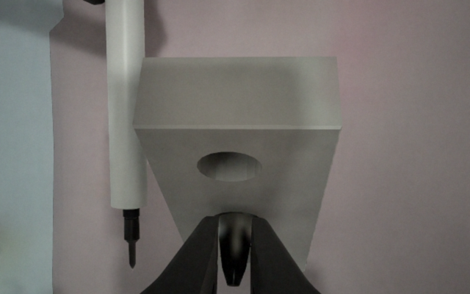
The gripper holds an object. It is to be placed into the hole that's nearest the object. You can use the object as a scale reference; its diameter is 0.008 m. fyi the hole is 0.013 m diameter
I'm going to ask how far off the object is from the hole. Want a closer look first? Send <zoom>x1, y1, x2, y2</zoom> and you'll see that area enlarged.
<zoom>160, 164, 290, 294</zoom>
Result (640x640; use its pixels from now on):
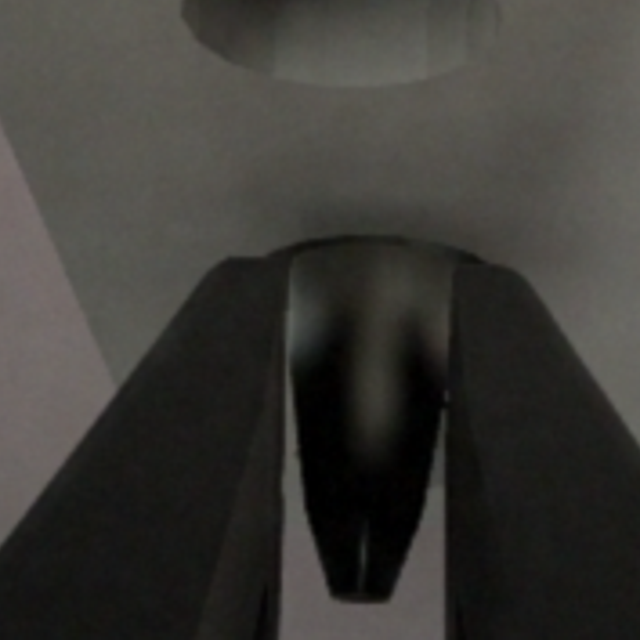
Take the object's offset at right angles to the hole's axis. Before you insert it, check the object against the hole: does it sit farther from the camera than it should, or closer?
Closer
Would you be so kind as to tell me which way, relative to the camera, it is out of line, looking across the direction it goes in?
Toward the camera
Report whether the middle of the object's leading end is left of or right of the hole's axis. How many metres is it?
0.000 m
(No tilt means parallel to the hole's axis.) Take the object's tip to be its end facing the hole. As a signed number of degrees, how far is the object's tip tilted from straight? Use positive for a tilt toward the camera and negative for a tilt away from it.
+4.7°
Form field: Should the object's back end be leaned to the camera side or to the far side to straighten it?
The back end should be leaned 4.7° to the camera side.
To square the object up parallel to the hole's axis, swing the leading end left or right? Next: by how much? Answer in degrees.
0.0 deg
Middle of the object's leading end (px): (373, 261)
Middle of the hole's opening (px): (376, 283)
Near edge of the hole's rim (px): (378, 234)
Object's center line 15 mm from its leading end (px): (362, 577)
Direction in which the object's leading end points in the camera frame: [0.04, -0.91, 0.41]
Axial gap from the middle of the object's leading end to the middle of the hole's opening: 0.001 m
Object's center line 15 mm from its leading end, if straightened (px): (362, 571)
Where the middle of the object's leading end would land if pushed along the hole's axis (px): (373, 244)
